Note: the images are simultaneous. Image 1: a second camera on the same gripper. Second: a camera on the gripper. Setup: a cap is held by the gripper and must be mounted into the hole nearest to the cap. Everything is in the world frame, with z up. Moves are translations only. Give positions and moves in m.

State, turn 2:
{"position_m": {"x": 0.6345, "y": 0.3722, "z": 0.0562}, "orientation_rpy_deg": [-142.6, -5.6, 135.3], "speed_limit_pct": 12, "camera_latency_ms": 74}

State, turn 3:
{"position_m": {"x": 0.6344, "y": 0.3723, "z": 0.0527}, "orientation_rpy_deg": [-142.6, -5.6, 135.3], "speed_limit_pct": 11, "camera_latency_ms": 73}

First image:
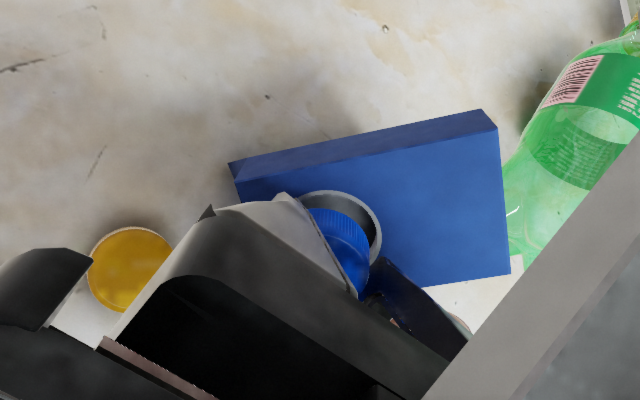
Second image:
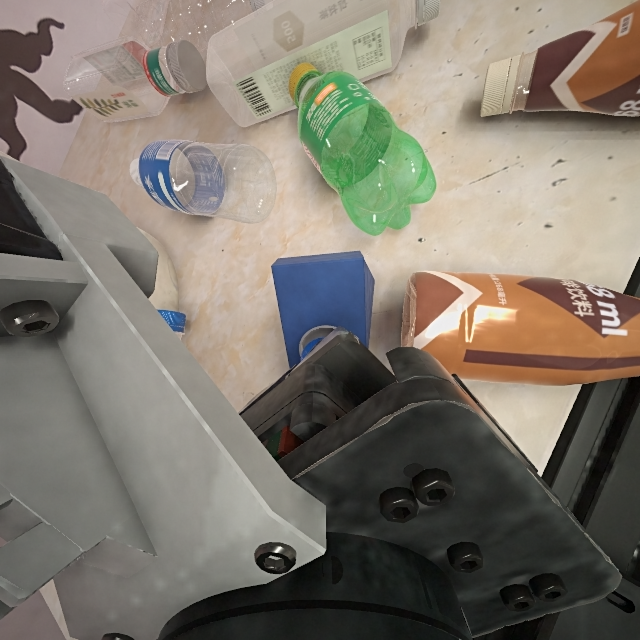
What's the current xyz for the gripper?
{"x": 0.6344, "y": 0.3723, "z": 0.0527}
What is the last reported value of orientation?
[-142.6, -5.6, 135.3]
